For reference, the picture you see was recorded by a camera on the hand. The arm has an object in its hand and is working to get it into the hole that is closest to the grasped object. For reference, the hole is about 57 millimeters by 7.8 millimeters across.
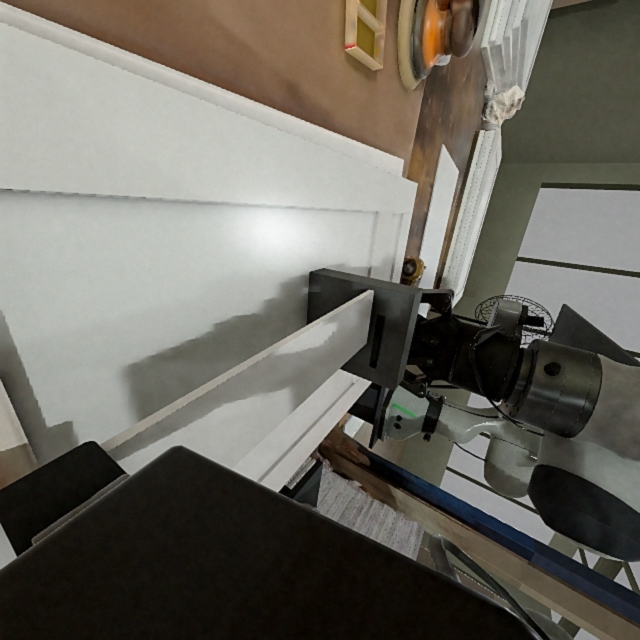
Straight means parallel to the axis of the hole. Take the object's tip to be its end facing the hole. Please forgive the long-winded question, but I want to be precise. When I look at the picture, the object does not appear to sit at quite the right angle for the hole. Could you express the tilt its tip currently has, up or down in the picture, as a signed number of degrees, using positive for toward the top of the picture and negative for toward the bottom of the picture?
+2°

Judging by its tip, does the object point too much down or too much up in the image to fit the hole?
up

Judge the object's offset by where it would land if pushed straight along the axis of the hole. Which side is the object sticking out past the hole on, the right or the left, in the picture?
left

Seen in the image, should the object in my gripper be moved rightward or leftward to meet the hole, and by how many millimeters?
Rightward, 9.3 mm

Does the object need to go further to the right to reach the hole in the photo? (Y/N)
Y

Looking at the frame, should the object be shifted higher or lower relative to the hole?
Lower

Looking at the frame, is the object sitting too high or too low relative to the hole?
Too high
